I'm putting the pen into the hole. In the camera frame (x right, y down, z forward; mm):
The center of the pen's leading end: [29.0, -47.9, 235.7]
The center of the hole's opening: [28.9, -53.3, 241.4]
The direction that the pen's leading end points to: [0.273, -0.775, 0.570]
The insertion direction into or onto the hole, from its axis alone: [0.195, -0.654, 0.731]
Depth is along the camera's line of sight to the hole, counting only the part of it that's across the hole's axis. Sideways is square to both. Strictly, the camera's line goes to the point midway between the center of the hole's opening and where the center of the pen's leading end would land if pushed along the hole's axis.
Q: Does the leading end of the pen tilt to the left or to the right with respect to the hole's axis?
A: right
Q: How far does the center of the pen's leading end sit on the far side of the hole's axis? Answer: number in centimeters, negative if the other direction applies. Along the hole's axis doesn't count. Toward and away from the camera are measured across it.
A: 0.00
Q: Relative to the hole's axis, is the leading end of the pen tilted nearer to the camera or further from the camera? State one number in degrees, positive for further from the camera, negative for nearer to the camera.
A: -12
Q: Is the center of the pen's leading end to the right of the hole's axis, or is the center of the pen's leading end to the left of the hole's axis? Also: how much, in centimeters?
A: right, 0.17 cm
